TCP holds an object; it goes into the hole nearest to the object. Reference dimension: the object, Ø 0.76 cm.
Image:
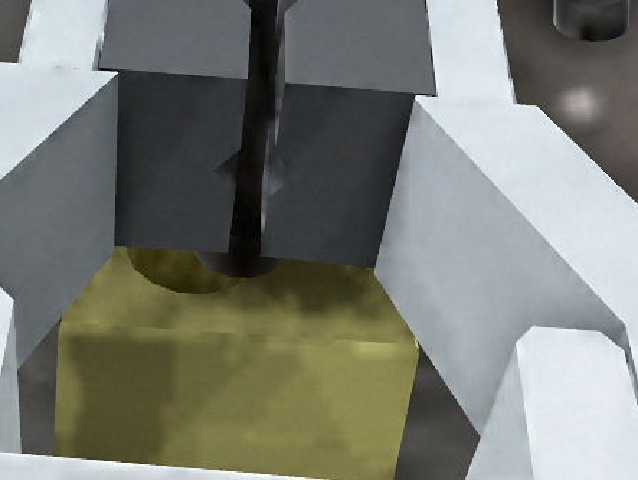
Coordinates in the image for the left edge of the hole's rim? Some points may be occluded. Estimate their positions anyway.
(125, 240)
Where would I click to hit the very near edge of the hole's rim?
(186, 294)
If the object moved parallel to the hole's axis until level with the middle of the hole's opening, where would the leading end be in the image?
(233, 279)
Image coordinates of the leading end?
(237, 245)
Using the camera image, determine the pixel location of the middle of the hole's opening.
(192, 248)
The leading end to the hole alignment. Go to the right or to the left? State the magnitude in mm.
4 mm left
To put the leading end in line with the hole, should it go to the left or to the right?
left
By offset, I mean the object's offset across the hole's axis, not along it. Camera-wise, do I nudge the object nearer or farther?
farther
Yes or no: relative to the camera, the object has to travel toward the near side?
No
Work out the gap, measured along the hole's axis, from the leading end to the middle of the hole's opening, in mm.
4
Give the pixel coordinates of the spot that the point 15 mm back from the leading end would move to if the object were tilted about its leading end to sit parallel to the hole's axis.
(255, 92)
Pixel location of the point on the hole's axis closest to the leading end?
(195, 214)
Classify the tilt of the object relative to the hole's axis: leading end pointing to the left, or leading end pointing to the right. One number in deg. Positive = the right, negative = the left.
0
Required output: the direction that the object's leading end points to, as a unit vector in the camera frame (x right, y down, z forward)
[-0.07, 0.88, 0.47]
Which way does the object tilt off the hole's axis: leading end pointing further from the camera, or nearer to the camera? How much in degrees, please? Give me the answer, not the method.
1 degree further
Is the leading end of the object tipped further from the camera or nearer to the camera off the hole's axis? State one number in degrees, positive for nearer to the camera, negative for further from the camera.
-1
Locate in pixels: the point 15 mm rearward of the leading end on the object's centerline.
(254, 94)
